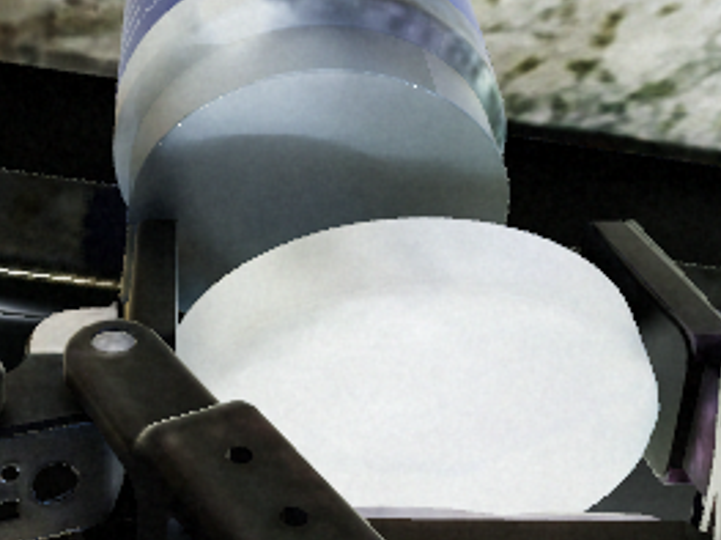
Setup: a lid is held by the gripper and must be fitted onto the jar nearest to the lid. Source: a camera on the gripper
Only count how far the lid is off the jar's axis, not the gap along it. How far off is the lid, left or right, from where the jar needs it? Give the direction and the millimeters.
7.6 mm right
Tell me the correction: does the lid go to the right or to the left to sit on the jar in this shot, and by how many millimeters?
To the left, 7.6 millimeters
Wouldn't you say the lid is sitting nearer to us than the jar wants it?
No
